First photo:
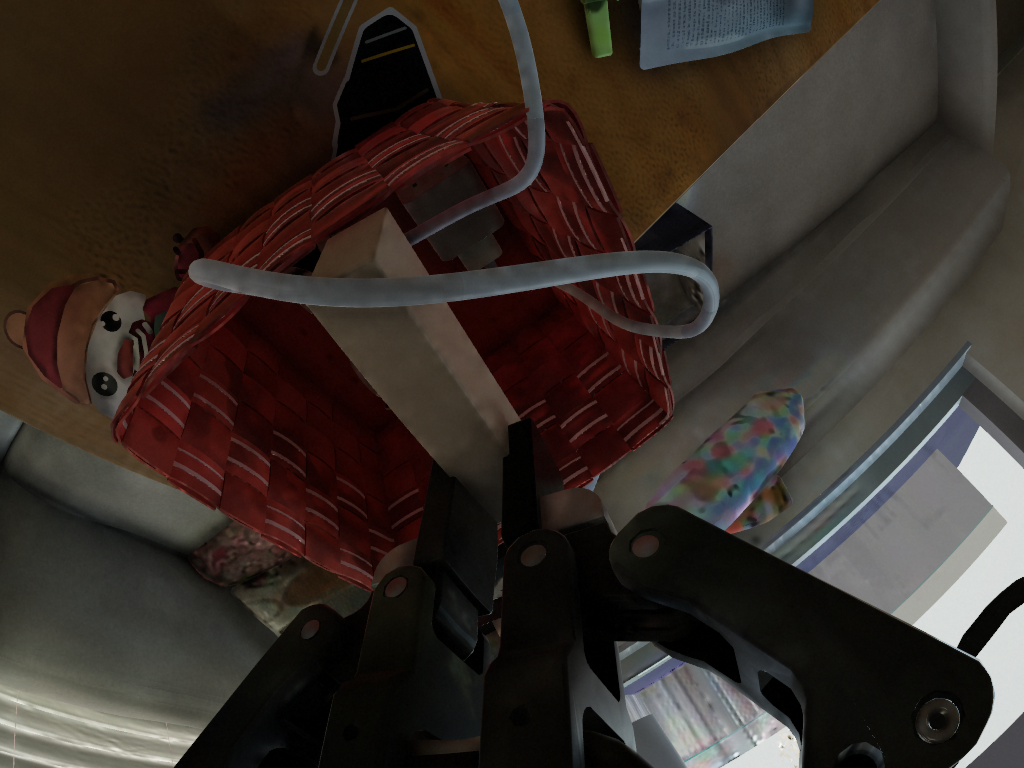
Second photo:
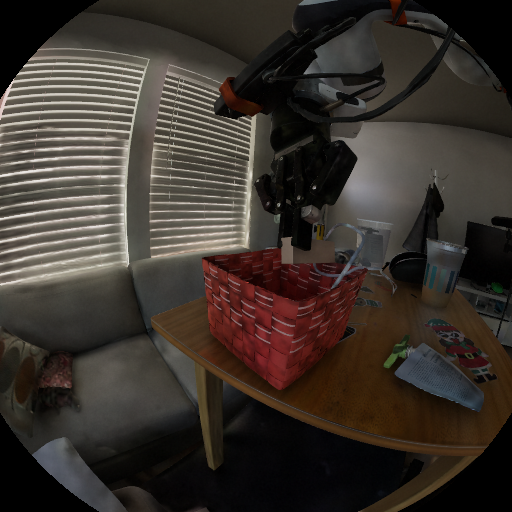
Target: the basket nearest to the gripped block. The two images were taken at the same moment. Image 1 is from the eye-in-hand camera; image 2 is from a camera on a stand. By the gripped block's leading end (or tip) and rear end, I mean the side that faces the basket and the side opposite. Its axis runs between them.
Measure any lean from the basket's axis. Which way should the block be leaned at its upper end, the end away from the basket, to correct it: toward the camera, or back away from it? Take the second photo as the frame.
Toward the camera

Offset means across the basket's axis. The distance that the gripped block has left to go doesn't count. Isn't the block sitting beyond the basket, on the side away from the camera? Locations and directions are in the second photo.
Yes

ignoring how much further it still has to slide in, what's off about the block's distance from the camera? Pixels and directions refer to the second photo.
it's too far

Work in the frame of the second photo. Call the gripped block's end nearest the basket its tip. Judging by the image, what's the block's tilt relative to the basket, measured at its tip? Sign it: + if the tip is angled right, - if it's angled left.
6°

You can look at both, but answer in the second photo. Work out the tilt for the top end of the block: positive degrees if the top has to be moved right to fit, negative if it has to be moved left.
+6°

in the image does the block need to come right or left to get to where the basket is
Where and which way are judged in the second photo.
left

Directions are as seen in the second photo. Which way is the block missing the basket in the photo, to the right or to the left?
It's missing it to the right.
